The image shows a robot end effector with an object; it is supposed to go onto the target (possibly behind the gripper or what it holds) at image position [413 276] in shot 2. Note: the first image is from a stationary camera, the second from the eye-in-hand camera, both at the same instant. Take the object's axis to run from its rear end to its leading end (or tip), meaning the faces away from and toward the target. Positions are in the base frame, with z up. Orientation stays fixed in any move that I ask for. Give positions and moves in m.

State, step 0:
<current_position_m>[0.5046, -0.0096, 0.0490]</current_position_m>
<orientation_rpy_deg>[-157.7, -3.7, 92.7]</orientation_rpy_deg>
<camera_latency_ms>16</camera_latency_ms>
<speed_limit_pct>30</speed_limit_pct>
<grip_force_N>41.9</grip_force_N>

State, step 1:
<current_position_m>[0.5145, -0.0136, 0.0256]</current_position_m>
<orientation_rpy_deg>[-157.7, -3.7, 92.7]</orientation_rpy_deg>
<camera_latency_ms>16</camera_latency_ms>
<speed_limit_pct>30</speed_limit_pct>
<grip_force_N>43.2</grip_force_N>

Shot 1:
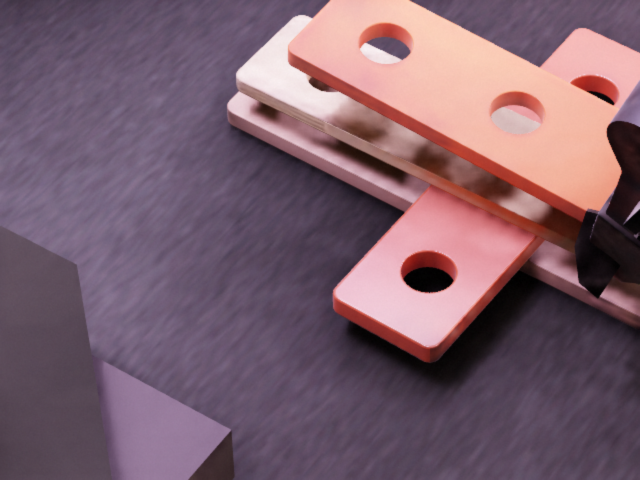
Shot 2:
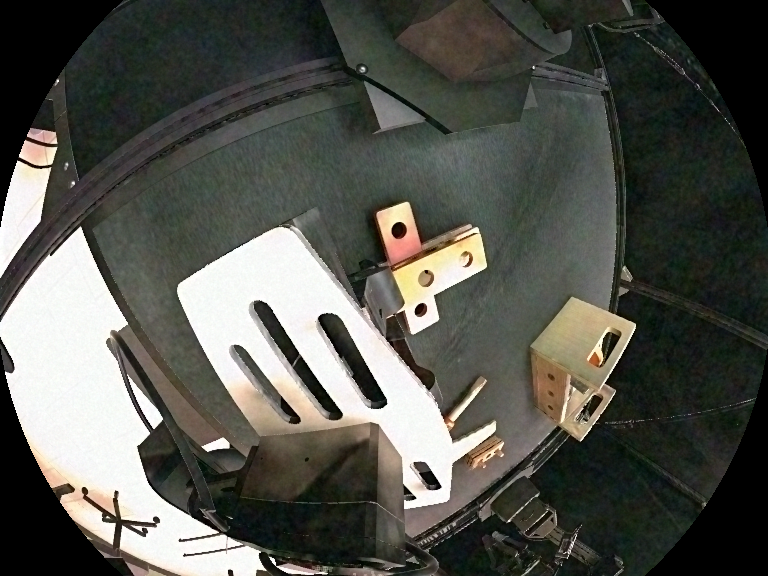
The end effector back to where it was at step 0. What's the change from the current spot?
[-0.0099, 0.0040, 0.0234]
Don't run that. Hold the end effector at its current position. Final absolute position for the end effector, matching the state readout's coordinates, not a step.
[0.5145, -0.0136, 0.0256]
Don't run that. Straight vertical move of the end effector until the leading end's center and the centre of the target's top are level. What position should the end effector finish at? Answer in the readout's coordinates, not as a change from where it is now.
[0.5145, -0.0136, 0.0108]
